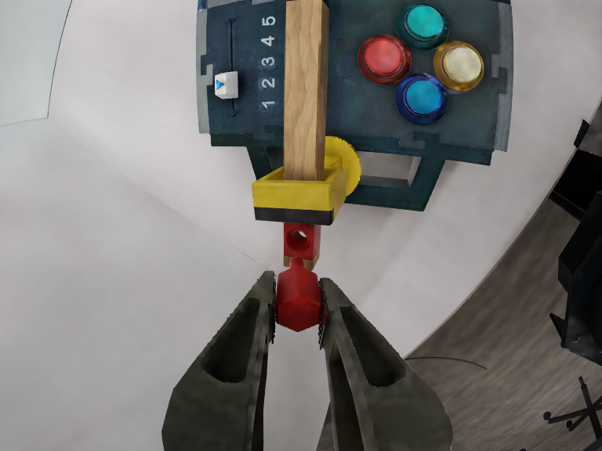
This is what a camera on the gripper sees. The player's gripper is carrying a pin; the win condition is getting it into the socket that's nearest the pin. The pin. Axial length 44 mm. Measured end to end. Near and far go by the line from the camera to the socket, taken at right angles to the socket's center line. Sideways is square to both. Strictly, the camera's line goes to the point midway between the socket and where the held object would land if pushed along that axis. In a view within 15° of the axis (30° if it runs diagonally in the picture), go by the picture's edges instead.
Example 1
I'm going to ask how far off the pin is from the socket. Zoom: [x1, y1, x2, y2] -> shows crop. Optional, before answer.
[240, 210, 340, 310]
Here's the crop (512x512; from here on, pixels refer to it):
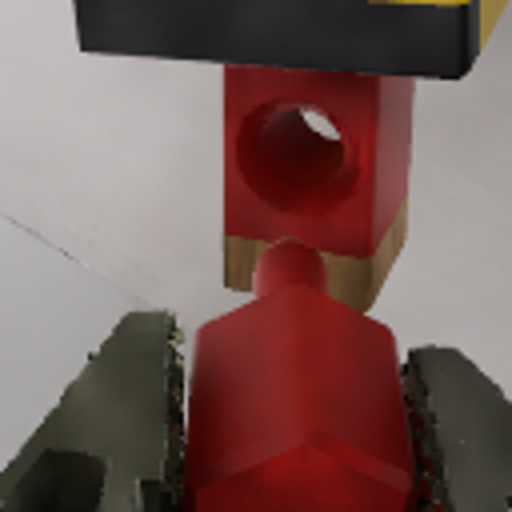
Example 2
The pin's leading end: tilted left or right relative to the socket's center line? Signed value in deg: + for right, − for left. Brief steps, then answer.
Leading end at (289, 248)
30 mm back along its center line: (295, 427)
If it were straight, that would be at (174, 422)
The difference has a component of 101.3 px right
At about 12.35 px/mm, that's 101.3 / 12.35 = 8.2 mm
Its rear end leans asin(8.2 / 30) = 16° that way, so its leading end points left
Answer: -16
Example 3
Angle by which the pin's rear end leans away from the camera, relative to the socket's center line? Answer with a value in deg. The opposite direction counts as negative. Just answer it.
-11
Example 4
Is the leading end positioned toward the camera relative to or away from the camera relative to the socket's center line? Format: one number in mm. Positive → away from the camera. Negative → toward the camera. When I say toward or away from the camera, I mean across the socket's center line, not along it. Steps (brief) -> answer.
Leading end at (289, 248), socket at (295, 158)
Gap along the axis ≈ 3.4 mm
Pushed straight in, it lands at (300, 232)
Its miss has a component of 58.5 px away from the camera
Scale that way ≈ 8.53 px/mm
Offset = 58.5 / 8.53 = 6.9 mm
Answer: +6.9
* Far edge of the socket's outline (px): (268, 199)
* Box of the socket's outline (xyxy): [240, 104, 352, 210]
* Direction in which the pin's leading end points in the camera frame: [-0.03, -0.38, 0.92]
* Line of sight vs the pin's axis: 29 deg
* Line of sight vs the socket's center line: 32 deg
